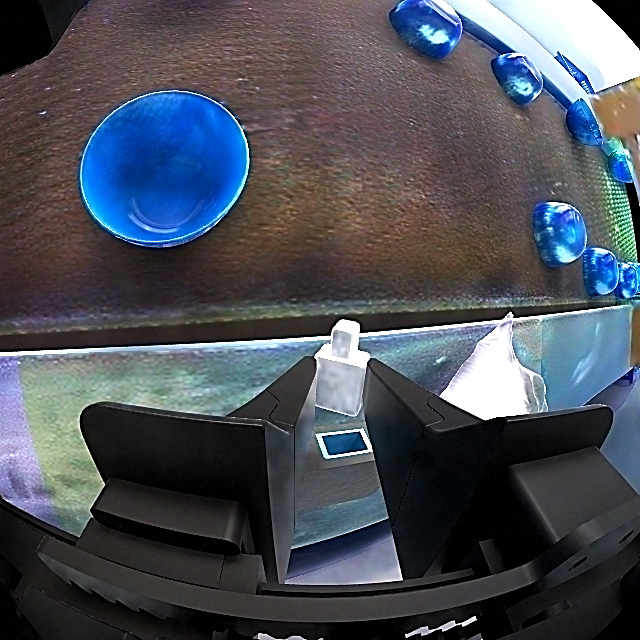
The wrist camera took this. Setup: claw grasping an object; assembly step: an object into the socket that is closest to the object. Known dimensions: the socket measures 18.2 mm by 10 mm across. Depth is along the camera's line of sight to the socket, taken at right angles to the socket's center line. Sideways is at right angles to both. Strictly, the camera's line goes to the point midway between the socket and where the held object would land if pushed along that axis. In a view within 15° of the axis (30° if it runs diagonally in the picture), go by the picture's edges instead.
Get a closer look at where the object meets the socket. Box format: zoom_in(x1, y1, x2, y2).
zoom_in(220, 260, 430, 470)
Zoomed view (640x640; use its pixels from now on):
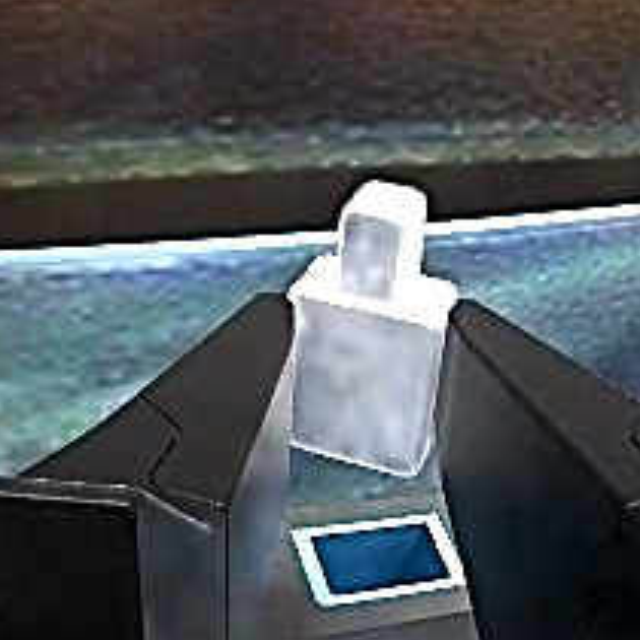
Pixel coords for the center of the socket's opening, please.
(381, 557)
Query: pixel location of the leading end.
(358, 442)
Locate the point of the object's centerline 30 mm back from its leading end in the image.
(380, 216)
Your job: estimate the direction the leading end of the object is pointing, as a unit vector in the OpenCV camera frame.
[-0.05, 0.92, 0.39]
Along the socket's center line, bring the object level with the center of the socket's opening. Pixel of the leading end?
(313, 542)
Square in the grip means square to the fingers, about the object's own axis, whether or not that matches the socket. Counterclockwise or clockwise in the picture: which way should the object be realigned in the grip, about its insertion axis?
counterclockwise
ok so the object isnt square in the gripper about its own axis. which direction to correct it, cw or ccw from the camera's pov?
ccw
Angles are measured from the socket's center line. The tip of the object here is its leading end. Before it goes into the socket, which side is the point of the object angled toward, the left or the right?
It's angled toward the right.
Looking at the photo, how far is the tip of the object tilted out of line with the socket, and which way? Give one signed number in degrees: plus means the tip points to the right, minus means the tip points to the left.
14°
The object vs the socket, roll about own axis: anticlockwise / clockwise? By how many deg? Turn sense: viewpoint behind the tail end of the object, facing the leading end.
clockwise, 41 degrees
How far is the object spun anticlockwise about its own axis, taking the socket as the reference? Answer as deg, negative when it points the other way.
-41
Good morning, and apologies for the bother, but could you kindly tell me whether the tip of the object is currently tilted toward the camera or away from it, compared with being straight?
Toward
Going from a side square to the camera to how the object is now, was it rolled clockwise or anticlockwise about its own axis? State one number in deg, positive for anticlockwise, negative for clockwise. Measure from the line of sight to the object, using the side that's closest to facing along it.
-16
